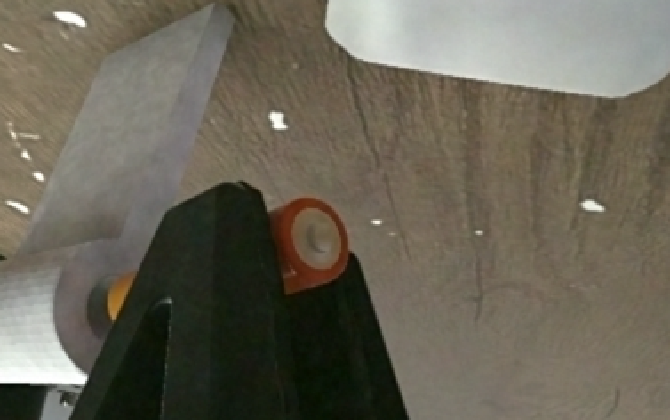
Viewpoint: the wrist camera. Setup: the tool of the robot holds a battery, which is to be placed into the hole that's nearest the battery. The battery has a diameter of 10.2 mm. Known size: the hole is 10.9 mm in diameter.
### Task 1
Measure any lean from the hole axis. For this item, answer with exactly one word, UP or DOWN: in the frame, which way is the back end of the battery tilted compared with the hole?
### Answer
UP
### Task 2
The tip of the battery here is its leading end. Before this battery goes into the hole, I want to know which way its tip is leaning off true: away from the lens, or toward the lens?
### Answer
Away from the lens
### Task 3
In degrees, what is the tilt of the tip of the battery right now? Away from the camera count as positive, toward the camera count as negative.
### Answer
+4.7°
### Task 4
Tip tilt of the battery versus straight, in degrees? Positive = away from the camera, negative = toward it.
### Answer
+4.7°
